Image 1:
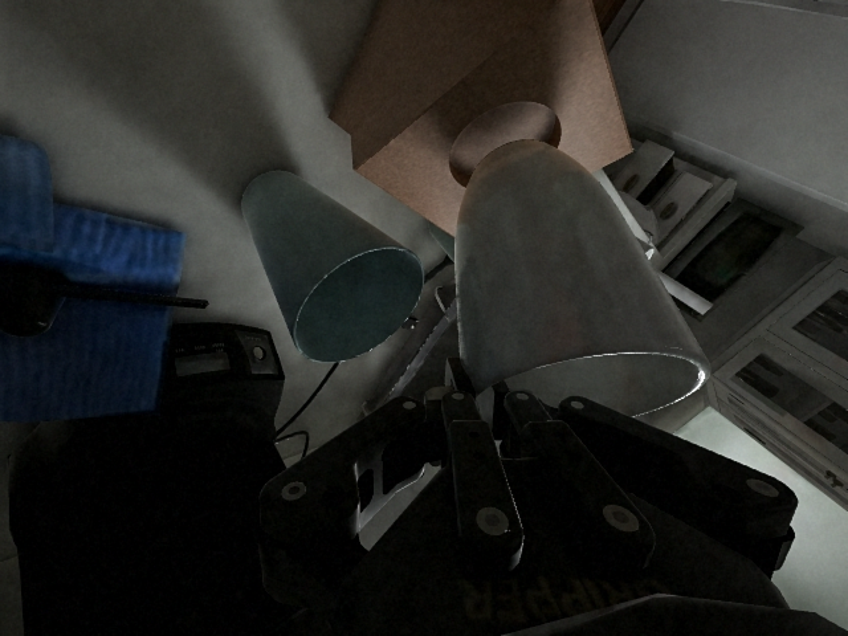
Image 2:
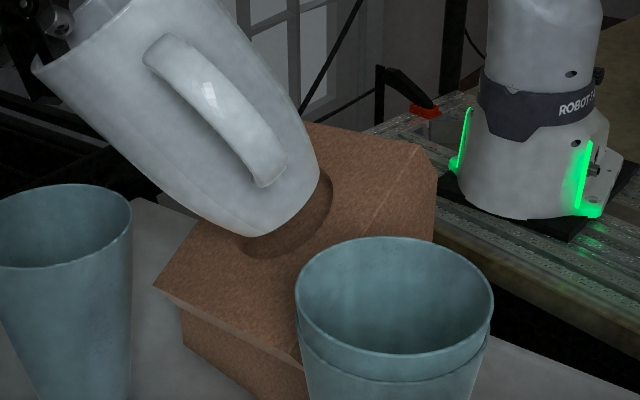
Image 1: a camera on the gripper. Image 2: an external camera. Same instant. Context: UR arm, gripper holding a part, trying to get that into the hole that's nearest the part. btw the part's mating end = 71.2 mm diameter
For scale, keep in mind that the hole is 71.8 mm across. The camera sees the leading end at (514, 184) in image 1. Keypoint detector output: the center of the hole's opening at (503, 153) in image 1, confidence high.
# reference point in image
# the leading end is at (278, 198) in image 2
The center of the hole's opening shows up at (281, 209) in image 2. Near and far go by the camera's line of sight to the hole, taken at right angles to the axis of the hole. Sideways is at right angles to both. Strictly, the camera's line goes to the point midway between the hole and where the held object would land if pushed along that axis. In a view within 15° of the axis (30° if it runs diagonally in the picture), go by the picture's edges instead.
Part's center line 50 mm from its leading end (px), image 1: (530, 239)
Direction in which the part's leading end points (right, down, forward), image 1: [-0.04, -0.84, 0.53]
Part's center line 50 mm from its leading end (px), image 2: (225, 139)
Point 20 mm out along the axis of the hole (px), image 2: (264, 190)
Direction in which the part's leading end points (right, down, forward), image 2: [0.57, 0.66, 0.50]
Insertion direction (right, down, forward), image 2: [0.46, 0.57, 0.68]
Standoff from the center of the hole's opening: 17.5 mm
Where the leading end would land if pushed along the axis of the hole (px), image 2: (292, 214)
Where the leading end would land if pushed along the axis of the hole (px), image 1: (509, 163)

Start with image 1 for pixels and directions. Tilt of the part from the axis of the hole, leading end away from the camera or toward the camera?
Away

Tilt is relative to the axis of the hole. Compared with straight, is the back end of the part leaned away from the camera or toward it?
Toward the camera

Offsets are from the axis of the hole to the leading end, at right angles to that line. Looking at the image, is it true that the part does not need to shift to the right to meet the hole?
Yes

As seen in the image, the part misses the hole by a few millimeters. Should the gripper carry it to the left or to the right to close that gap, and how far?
To the left, 1.7 mm

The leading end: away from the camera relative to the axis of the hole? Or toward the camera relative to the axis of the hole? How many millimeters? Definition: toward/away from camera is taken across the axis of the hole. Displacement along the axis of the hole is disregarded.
Away, 10.9 mm
